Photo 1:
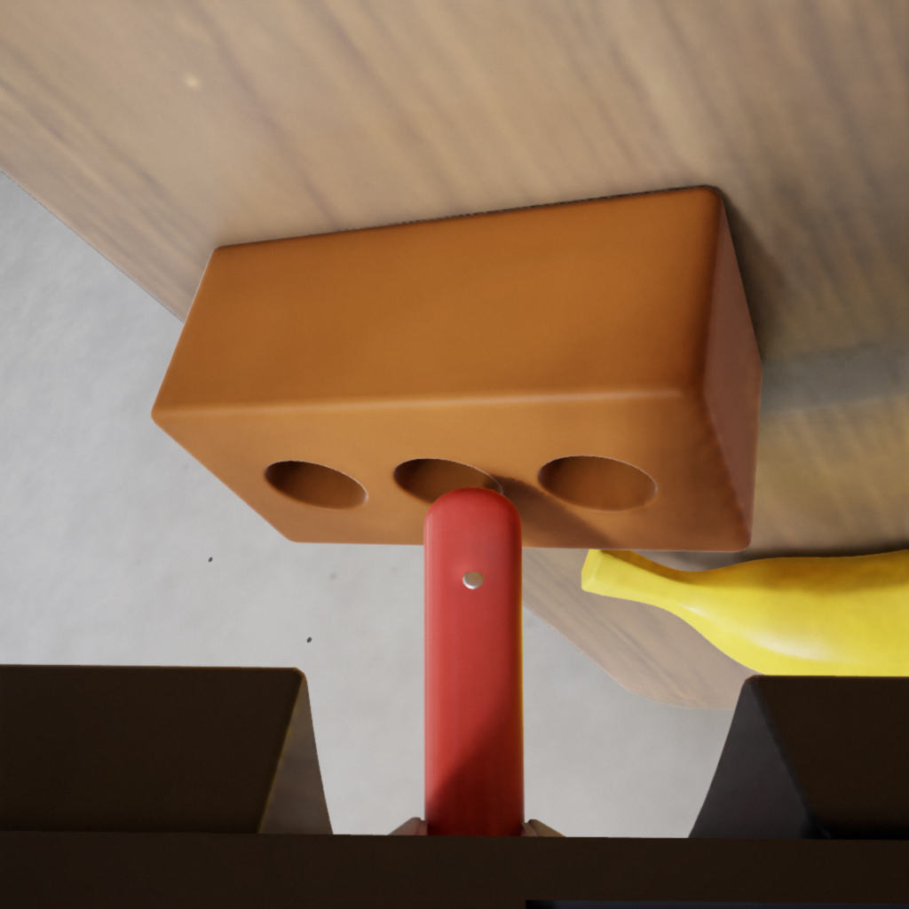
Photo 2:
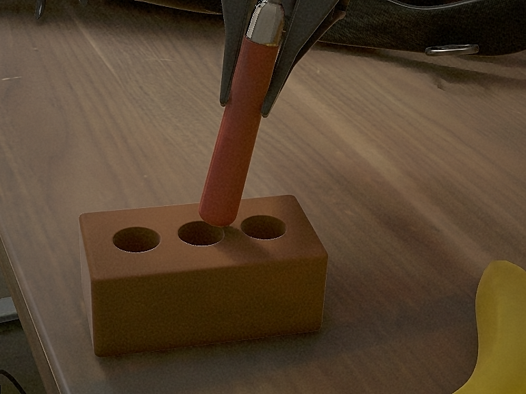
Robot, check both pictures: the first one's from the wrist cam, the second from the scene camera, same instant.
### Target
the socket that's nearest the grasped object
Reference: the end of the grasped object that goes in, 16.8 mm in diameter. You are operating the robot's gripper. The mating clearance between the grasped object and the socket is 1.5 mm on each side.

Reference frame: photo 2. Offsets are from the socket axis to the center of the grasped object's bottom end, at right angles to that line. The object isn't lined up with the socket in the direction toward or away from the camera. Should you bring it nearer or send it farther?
Nearer
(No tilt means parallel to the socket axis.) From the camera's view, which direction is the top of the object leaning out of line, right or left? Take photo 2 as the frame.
Right
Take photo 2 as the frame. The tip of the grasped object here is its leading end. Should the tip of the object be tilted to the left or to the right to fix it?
The tip should be tilted to the right.
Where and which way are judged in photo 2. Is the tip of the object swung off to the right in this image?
No.
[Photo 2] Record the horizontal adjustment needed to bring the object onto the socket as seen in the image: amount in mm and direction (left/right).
6 mm left
